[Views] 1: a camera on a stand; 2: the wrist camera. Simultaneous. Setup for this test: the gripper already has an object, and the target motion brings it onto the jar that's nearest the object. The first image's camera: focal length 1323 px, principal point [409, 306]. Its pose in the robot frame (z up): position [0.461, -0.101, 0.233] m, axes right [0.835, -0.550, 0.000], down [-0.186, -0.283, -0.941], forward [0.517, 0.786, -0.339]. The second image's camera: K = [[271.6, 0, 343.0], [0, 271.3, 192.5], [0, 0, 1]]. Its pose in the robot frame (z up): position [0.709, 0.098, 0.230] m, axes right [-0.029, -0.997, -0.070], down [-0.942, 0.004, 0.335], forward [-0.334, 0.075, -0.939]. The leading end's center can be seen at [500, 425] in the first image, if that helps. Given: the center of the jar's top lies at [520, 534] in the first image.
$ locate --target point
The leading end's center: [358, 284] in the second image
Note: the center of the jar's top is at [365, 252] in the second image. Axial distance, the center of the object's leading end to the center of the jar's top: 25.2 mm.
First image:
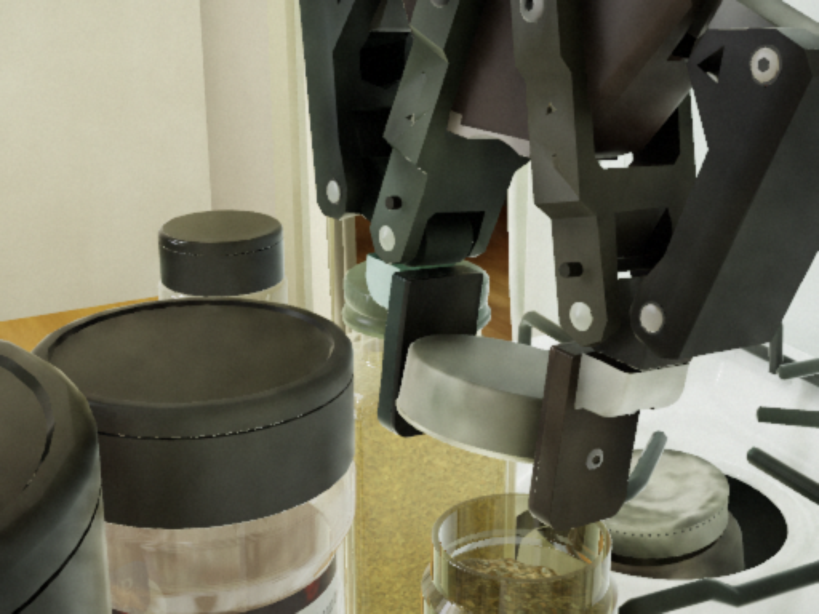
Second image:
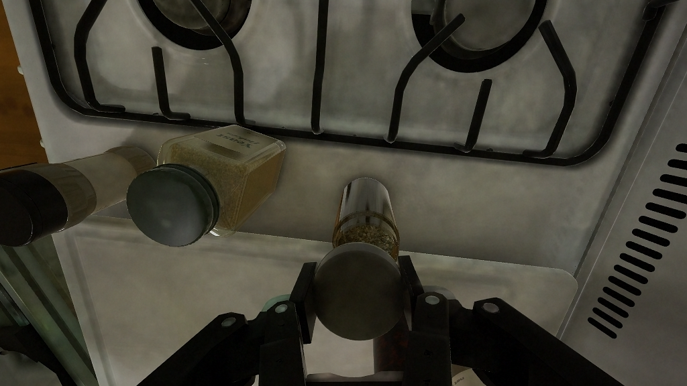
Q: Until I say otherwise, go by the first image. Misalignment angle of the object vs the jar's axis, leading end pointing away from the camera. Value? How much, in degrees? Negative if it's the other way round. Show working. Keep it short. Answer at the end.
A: Leading end at [500, 425]
10 mm back along its center line: [510, 381]
If it were straight, that would be at [501, 382]
The difference has a component of 2.5 px away from the camera
At about 1.86 px/mm, that's 2.5 / 1.86 = 1.3 mm
Its tail end leans asin(1.3 / 10) = 7° that way, so its leading end points towards the camera
Answer: -7
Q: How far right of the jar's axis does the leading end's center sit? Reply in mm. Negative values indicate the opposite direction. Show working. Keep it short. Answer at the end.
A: Leading end at [500, 425], jar at [520, 534]
Gap along the axis ≈ 25.2 mm
Pushed straight on, it lands at [497, 530]
Its miss has a component of 23.6 px left
Scale that way ≈ 4.6 px/mm
Offset = 23.6 / 4.6 = 5.1 mm
Answer: -5.1
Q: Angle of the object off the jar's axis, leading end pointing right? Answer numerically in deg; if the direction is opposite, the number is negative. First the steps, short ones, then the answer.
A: Leading end at [500, 425]
10 mm back along its center line: [510, 381]
If it were straight, that would be at [501, 382]
The difference has a component of 8.7 px right
At about 4.77 px/mm, that's 8.7 / 4.77 = 1.8 mm
Its tail end leans asin(1.8 / 10) = 10° that way, so its leading end points left
Answer: -10
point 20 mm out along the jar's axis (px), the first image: [523, 451]
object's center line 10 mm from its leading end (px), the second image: [357, 293]
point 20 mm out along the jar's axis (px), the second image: [366, 272]
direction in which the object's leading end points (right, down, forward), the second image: [0.07, -0.11, 0.99]
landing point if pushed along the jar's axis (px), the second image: [359, 257]
